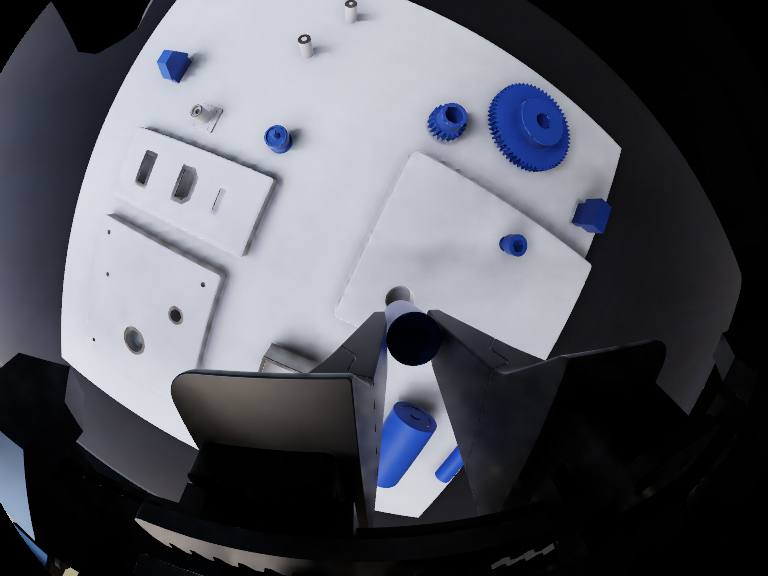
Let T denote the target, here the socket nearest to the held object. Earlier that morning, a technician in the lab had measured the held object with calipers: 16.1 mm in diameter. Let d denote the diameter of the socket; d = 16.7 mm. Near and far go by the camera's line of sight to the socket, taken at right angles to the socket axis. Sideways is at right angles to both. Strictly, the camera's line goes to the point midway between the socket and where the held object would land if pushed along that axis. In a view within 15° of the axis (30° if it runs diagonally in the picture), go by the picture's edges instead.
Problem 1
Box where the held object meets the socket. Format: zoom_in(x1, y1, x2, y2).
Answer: zoom_in(310, 260, 500, 450)
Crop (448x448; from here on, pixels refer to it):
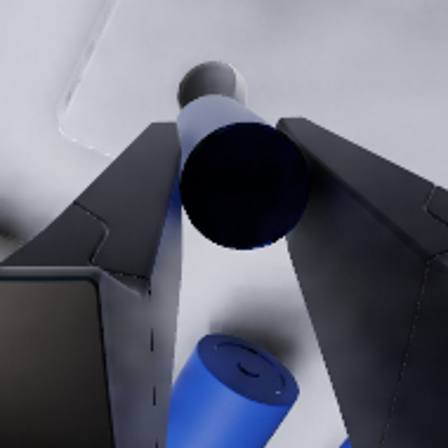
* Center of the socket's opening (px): [212, 95]
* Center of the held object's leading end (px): [214, 137]
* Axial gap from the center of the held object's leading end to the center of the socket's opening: 38.6 mm
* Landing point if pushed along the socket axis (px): [189, 89]
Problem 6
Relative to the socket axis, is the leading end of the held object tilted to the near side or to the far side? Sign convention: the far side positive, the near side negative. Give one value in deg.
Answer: +11.1
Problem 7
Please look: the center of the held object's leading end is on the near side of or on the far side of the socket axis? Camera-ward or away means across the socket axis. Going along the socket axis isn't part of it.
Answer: Near side
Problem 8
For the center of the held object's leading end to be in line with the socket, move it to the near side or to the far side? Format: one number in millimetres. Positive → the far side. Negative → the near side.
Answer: +4.4
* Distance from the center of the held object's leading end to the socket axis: 6.0 mm
